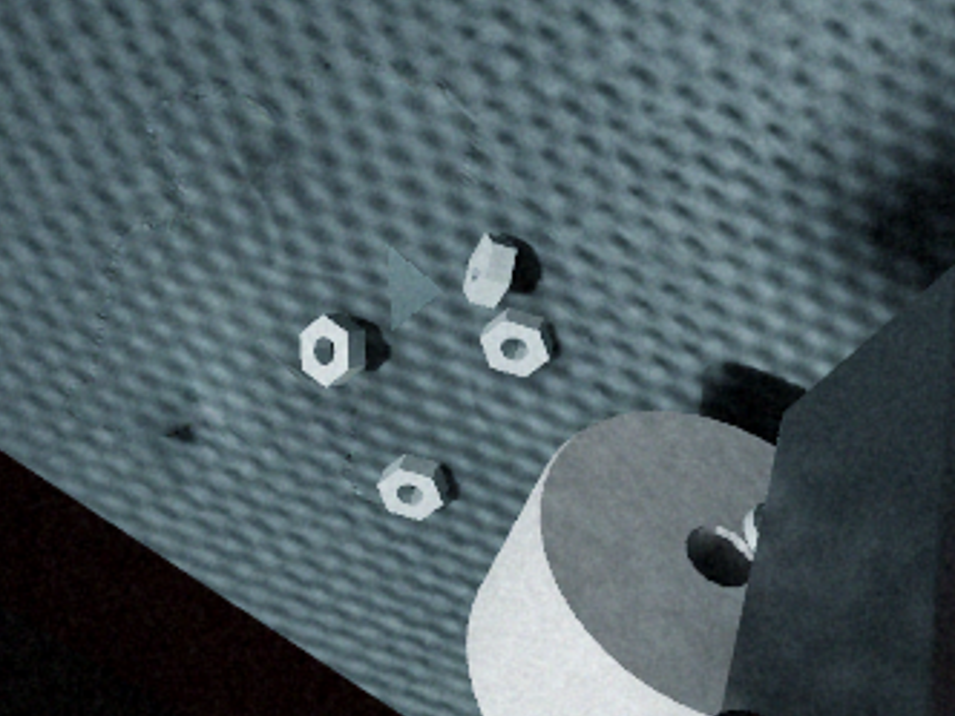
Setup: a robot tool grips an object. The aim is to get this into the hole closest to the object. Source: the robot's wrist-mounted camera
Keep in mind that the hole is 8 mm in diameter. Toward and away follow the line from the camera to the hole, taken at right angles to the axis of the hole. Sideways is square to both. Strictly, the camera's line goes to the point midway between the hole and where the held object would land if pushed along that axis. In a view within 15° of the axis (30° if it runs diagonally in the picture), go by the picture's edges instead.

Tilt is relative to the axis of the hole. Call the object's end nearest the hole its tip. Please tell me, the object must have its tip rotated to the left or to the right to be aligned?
To the right.
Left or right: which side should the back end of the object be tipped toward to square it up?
Left
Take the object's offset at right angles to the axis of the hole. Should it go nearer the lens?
No
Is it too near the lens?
Yes
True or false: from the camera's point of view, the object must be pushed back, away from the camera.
True
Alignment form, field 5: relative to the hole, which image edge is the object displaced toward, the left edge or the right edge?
Right edge
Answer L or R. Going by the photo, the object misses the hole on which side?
R
